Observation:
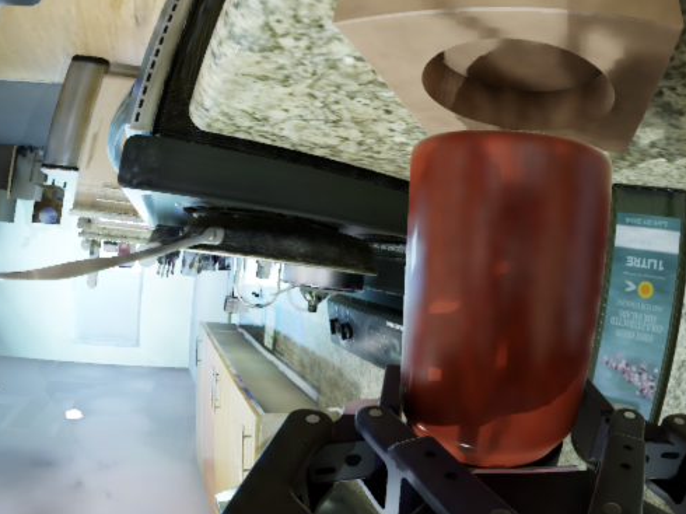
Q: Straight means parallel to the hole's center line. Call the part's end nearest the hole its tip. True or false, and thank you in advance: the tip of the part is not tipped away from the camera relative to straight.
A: True

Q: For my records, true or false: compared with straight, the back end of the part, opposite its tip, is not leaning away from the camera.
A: False

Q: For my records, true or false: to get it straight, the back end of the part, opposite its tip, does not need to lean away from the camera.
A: True

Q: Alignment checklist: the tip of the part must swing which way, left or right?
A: right

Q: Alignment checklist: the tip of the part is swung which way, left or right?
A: left
